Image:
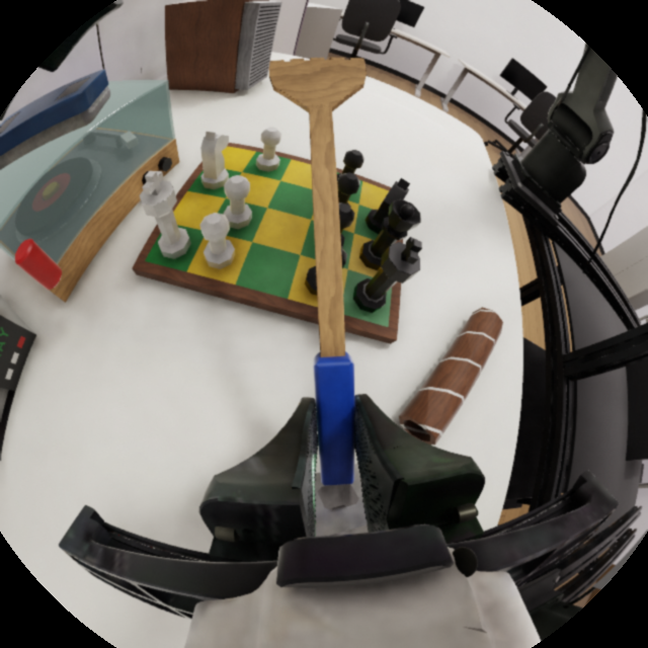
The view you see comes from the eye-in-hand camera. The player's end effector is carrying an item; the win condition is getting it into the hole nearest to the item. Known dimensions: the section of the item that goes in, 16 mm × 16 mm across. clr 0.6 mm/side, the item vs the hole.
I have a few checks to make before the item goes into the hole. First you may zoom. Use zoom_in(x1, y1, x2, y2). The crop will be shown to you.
zoom_in(250, 360, 420, 530)
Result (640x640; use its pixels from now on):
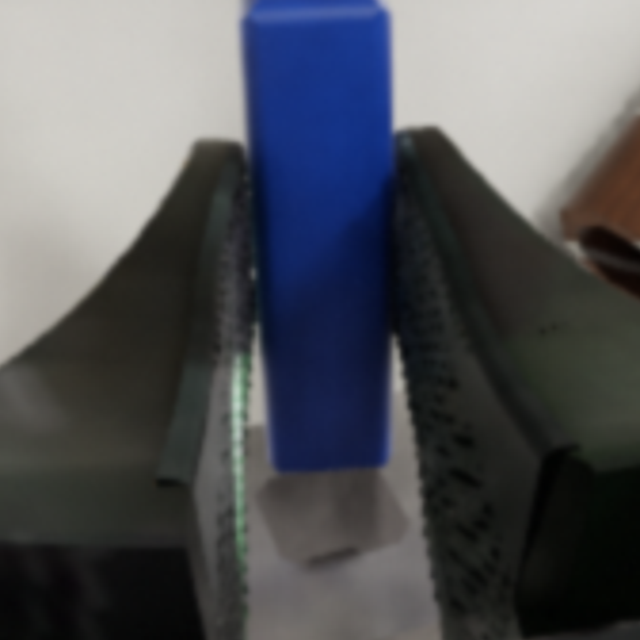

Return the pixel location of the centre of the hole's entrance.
[331, 510]

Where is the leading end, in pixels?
[328, 443]

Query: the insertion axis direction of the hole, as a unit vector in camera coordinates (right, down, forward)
[0.04, 0.98, 0.18]

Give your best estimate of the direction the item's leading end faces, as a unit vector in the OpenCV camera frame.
[0.05, 0.99, 0.16]

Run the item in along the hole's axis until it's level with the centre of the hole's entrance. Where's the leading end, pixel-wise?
[328, 469]

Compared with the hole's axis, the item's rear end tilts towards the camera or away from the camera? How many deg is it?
away, 1.1°

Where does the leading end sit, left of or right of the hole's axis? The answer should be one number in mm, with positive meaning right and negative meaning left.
-0.3

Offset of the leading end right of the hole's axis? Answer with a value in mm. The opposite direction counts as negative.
-0.3

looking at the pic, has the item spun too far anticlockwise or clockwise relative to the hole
clockwise

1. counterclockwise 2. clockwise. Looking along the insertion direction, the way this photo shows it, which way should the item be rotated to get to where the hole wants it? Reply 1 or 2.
1

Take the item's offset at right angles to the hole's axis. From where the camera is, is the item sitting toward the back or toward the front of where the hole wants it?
back

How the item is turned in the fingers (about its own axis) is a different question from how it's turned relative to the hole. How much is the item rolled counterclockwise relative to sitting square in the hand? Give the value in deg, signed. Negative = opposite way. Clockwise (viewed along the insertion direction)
0.1

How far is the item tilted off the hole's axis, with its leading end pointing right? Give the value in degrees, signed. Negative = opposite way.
0.8
